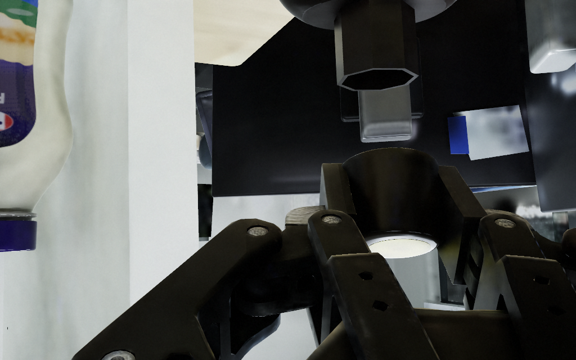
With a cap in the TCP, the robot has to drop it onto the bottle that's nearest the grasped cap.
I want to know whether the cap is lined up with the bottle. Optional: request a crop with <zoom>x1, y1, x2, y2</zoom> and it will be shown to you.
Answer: <zoom>260, 30, 520, 290</zoom>
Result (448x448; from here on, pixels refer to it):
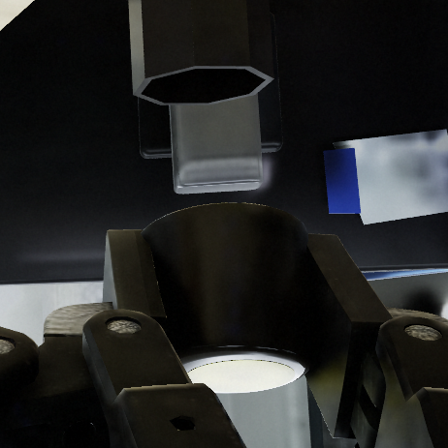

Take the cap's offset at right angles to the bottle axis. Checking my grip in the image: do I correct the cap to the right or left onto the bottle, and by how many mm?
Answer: Left, 2 mm

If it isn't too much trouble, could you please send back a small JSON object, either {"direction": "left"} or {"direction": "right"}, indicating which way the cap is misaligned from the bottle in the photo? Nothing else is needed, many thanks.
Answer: {"direction": "right"}

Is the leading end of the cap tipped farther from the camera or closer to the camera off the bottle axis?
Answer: farther

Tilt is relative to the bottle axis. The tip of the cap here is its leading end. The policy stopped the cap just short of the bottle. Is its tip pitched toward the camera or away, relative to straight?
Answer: Its tip is pitched away from the camera.

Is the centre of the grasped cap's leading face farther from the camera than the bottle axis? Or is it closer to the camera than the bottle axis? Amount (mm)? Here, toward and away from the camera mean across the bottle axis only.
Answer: 4 mm farther

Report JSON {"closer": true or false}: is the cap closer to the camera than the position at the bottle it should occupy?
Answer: {"closer": false}
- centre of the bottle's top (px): (202, 86)
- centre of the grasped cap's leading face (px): (220, 241)
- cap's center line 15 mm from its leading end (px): (225, 314)
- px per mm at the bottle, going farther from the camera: 1.5
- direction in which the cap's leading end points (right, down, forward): [0.02, -0.91, 0.42]
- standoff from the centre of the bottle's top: 29 mm
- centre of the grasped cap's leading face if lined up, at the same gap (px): (211, 239)
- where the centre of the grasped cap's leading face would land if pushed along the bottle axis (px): (212, 91)
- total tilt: 18.7 deg
